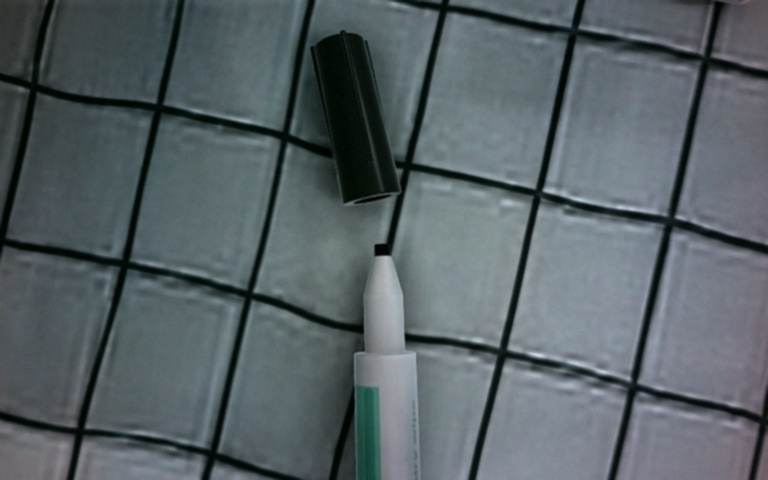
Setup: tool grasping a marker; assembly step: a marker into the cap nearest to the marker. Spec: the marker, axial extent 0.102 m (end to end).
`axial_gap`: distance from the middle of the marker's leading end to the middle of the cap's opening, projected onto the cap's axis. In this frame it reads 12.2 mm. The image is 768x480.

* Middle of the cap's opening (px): (372,199)
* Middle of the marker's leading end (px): (381,244)
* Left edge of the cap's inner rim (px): (353,203)
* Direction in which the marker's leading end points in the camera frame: [-0.03, -0.99, 0.16]
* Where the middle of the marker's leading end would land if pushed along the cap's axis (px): (371,198)
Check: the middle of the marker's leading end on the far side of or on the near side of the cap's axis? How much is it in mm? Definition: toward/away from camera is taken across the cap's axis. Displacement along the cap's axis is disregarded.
Hard to tell from this view: somewhere between 4 mm to the near side and 6 mm to the far side. A closer look or another angle would help.
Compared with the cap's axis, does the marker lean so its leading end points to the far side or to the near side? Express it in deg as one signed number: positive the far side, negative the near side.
+8
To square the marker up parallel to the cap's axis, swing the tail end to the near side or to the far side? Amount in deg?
Far side, 8°
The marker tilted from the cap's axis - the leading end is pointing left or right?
Right
